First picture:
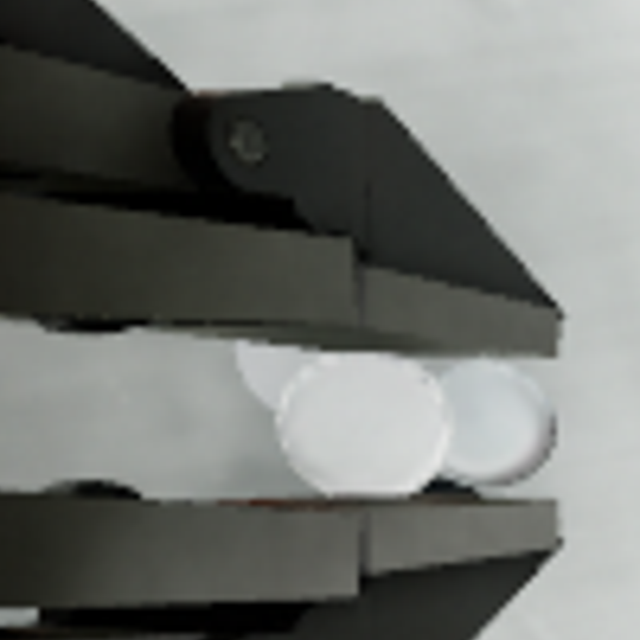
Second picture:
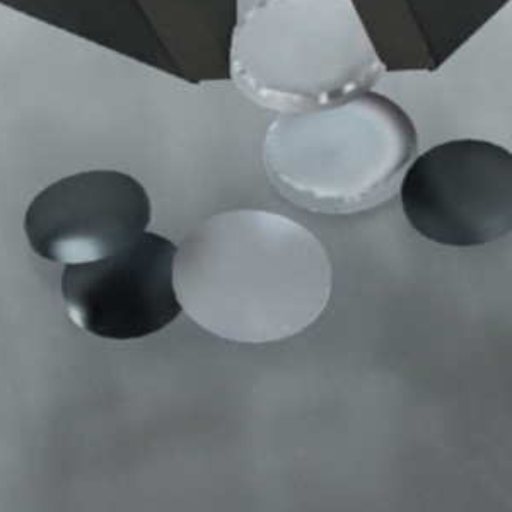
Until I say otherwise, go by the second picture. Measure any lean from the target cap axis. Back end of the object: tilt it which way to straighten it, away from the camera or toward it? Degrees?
Toward the camera, 4.0°
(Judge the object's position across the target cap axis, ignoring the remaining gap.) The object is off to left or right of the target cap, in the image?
Left
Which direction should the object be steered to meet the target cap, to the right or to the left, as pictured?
It should be steered to the right.
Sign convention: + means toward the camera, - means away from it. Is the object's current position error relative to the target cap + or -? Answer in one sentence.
The error is +.
